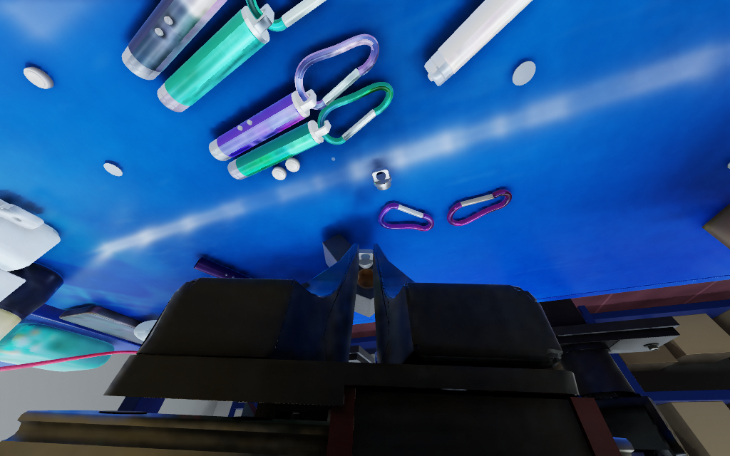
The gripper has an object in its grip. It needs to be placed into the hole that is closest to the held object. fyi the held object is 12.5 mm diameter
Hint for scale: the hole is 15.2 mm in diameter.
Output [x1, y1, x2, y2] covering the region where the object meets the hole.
[320, 220, 420, 320]
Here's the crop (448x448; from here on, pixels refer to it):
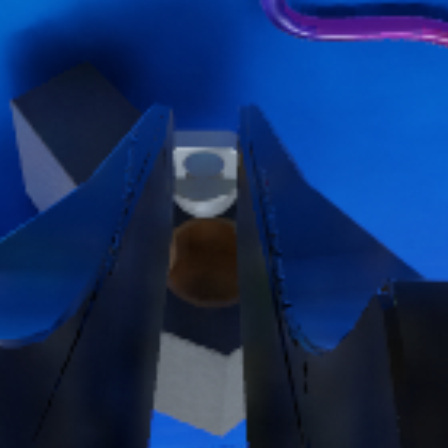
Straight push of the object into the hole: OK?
No. Tilt the object's rear end 2° right, pivoting on its leading end. Move the object 2 mm right and 4 mm toward the camera. Then slide it straight in.
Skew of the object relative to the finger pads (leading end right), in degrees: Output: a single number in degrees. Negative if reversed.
0
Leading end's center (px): (204, 192)
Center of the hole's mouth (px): (211, 260)
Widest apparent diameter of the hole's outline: 91 px
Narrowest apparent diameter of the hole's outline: 79 px
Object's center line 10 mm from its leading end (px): (204, 153)
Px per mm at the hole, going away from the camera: 5.2
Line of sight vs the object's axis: 36°
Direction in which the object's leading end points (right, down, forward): [0.01, 0.71, 0.71]
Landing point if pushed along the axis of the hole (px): (202, 238)
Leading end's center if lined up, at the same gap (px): (214, 214)
